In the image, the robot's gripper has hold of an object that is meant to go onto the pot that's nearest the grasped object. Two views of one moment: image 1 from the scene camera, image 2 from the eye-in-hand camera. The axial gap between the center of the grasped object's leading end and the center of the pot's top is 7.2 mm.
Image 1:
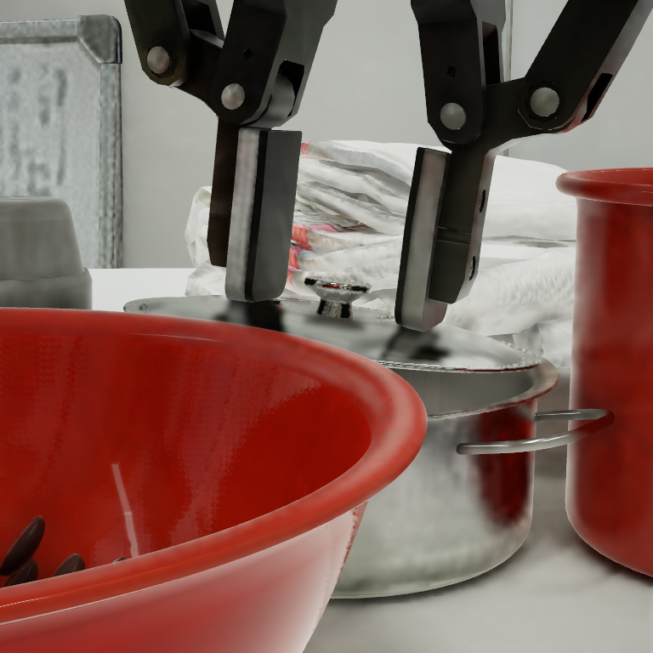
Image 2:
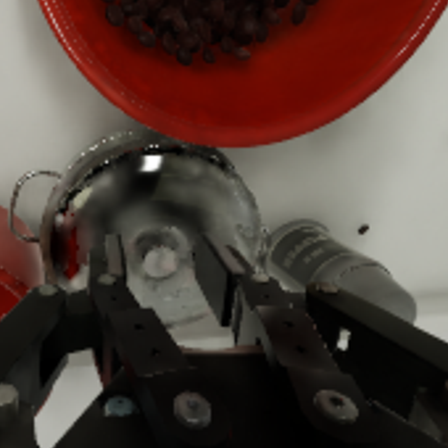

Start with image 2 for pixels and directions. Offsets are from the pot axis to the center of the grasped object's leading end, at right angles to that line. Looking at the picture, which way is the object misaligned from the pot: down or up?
Down

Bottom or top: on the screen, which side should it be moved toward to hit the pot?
top

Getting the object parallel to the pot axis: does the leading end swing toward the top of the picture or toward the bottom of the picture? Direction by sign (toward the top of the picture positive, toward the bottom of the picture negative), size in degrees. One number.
-6.0

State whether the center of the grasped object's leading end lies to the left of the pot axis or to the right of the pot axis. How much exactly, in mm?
1 mm right

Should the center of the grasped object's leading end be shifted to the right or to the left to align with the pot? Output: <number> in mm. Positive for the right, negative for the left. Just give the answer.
-1

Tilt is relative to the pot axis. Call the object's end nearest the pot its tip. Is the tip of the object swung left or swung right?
It's swung right.

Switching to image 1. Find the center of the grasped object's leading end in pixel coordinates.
(332, 333)

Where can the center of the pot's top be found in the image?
(335, 366)

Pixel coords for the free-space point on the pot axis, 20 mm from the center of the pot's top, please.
(335, 277)

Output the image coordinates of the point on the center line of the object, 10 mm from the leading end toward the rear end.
(337, 288)

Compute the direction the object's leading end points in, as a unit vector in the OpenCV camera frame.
[-0.13, 0.99, 0.11]

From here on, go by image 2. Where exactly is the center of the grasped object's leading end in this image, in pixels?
(156, 248)

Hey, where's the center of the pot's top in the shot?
(148, 237)

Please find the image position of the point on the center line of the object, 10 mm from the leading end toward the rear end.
(160, 260)

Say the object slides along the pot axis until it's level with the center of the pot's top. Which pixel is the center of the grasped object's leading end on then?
(151, 241)

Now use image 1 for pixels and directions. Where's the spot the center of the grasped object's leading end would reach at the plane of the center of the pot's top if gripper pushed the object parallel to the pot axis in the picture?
(331, 364)

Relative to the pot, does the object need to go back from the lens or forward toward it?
Forward toward the lens, 2 mm.

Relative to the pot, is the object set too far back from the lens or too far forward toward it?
Too far back from the lens, 2 mm.

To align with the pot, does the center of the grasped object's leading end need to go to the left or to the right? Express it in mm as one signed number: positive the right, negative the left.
1
